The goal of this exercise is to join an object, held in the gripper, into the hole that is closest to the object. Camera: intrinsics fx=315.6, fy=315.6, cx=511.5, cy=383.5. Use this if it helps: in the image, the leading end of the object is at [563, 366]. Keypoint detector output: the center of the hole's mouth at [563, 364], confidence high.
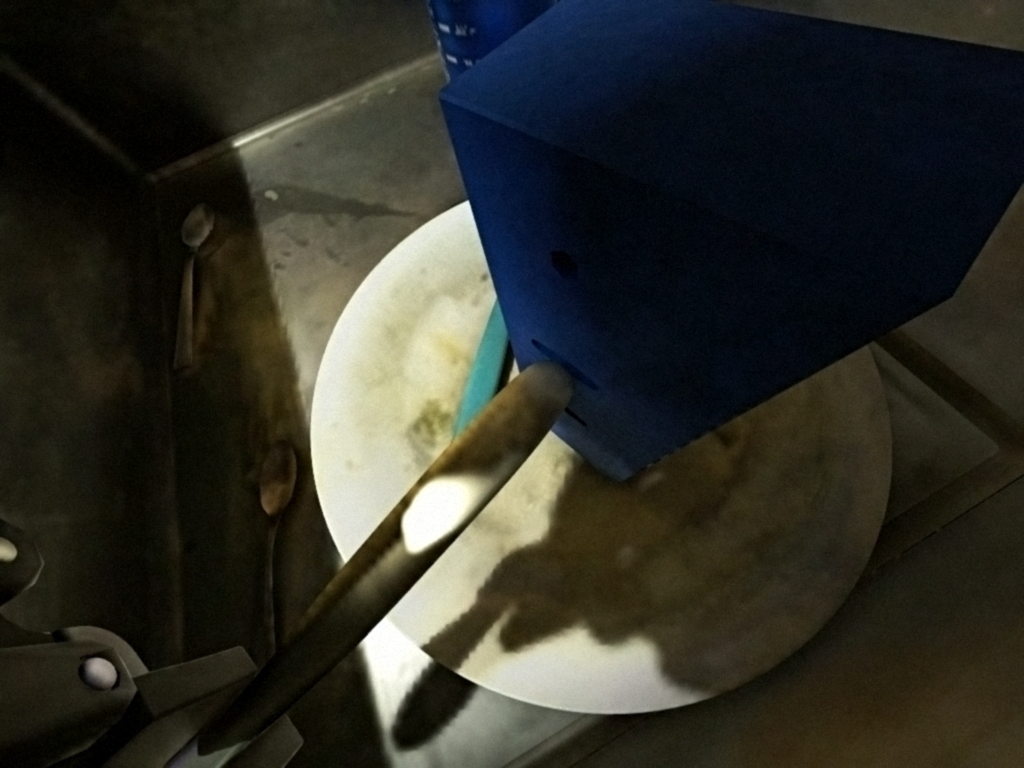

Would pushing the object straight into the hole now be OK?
No. Tilt the object's tail end 5° to the near side, pivoting on its leading end. Then slide it straight in.
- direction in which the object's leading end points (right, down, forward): [0.67, -0.73, 0.11]

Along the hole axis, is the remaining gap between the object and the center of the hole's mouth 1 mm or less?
yes
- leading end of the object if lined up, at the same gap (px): [561, 365]
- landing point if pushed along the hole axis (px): [564, 365]
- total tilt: 5°
